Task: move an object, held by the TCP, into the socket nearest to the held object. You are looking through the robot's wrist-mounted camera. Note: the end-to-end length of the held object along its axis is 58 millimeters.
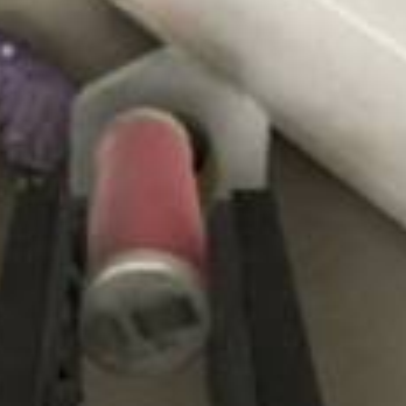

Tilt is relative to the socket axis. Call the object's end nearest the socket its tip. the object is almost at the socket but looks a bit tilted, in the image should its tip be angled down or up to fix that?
its tip should be angled down.

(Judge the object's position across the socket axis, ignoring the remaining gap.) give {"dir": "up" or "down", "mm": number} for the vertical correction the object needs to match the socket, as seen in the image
{"dir": "down", "mm": 5}

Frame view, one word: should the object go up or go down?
down

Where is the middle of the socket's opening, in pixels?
(168, 165)

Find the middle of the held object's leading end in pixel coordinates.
(143, 151)

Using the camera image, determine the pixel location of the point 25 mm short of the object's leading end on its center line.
(143, 210)

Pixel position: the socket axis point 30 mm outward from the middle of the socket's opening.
(172, 199)

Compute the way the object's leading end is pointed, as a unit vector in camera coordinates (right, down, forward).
[-0.04, -0.33, 0.94]

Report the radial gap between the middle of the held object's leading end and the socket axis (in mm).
8
